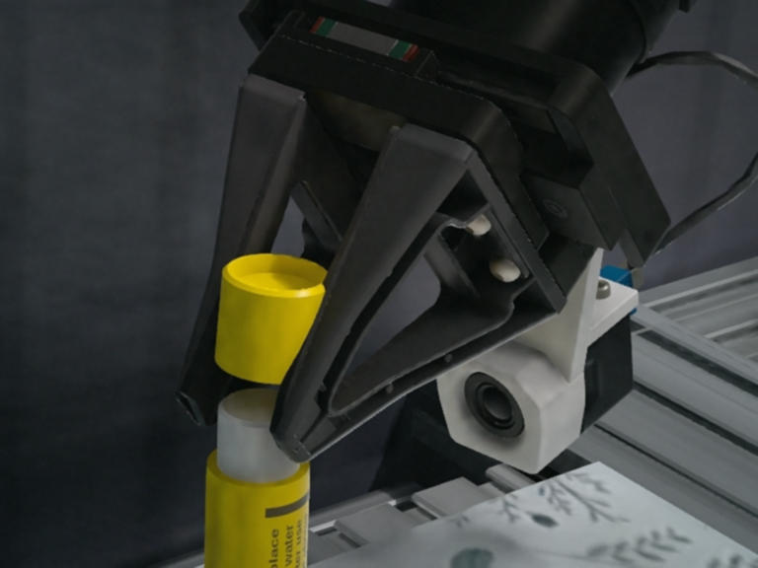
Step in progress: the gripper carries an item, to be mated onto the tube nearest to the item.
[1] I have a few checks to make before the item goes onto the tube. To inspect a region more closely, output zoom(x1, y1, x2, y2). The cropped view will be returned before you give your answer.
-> zoom(110, 230, 380, 500)
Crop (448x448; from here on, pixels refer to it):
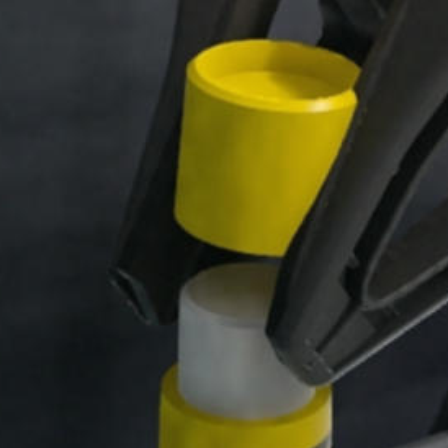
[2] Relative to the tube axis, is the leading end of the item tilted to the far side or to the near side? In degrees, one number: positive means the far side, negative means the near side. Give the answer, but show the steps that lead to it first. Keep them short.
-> If it were straight, the item would be seen about 64° from end-on
It's seen about 67° from end-on
Its tail end leans 67 - 64 = 3° to the far side, so its leading end points to the near side
=> -3
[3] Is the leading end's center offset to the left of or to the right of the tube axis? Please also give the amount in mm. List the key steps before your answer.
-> Leading end at (265, 218), tube at (249, 290)
Gap along the axis ≈ 10.2 mm
Pushed straight on, it lands at (263, 283)
Its miss has a component of 13.7 px right
Scale that way ≈ 7.07 px/mm
Offset = 13.7 / 7.07 = 1.9 mm
=> Right, 1.9 mm
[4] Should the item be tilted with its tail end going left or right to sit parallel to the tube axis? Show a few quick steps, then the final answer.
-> Leading end at (265, 218)
20 mm back along its center line: (278, 87)
If it were straight, that would be at (269, 89)
The difference has a component of 8.6 px right
At about 7.19 px/mm, that's 8.6 / 7.19 = 1.2 mm
Its tail end leans asin(1.2 / 20) = 3° that way, so its leading end points left
=> Left
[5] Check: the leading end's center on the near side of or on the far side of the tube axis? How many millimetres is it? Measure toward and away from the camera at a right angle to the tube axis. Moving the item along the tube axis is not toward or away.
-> Far side, 2.3 mm
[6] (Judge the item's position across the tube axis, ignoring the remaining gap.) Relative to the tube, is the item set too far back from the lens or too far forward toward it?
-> Too far back from the lens, 2.3 mm.
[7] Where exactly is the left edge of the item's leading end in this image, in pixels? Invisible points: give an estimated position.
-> (174, 211)
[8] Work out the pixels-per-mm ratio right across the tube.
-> 7.1
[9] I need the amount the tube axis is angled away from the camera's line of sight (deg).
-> 63°
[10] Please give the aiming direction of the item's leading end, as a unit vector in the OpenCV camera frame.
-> [-0.10, 0.93, 0.36]
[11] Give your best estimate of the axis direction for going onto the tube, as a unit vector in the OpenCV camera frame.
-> [-0.05, 0.91, 0.41]
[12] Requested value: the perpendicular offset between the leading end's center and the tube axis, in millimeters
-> 3.0 mm
